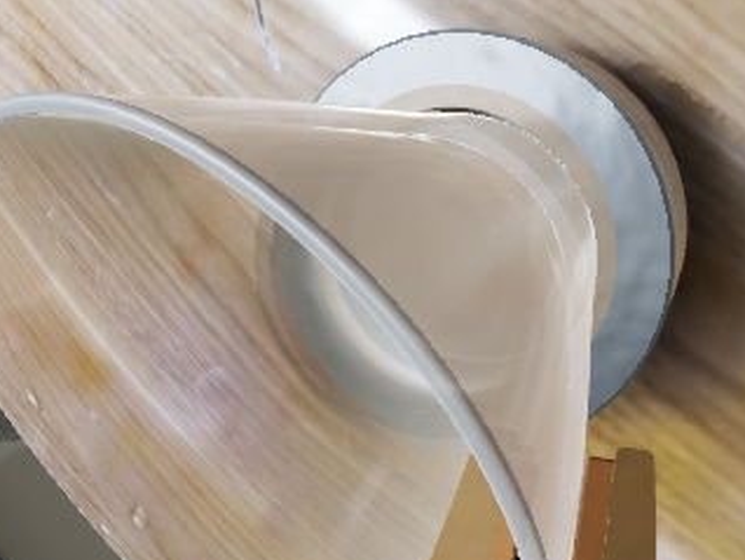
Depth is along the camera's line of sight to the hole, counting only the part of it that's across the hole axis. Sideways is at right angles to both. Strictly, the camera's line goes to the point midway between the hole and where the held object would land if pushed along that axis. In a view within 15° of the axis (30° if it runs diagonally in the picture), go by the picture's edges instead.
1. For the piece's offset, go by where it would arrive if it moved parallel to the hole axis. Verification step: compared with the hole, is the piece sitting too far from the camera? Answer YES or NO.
NO
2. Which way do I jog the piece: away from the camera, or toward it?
away
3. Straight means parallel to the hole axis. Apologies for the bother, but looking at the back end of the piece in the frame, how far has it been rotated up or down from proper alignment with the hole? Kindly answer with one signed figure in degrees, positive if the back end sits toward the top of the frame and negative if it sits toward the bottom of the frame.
-6°
